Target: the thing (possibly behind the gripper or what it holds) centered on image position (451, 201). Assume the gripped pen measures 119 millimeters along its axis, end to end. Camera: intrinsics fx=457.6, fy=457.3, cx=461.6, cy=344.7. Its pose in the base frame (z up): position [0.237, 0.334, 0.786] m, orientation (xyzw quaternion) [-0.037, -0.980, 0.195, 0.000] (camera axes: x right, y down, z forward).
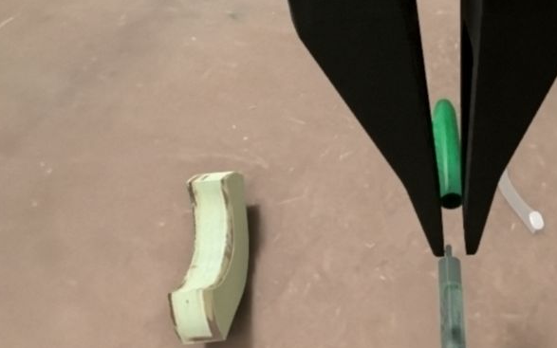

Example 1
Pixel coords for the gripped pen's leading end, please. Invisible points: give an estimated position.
(448, 245)
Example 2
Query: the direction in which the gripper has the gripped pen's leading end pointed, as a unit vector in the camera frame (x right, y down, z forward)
[-0.05, -0.90, 0.43]
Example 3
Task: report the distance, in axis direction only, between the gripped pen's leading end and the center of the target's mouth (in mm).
18 mm
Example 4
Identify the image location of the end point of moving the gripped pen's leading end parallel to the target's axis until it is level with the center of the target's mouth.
(445, 200)
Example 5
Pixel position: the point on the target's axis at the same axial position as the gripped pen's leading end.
(454, 245)
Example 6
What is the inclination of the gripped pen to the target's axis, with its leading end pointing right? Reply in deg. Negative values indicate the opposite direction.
1
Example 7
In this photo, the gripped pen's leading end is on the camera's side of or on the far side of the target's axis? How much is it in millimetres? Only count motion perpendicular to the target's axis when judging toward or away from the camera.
camera's side, 1 mm
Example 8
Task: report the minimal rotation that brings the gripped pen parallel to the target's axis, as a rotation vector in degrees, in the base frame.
[-3, 0, 1]
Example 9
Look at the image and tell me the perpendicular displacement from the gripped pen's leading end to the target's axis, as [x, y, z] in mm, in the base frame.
[-2.1, 0.0, -0.7]
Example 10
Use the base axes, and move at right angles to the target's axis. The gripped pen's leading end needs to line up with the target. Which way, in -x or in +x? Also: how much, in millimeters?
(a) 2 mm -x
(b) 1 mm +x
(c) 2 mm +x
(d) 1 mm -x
a
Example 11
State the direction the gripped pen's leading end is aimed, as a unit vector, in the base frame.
[-0.02, -1.00, -0.05]
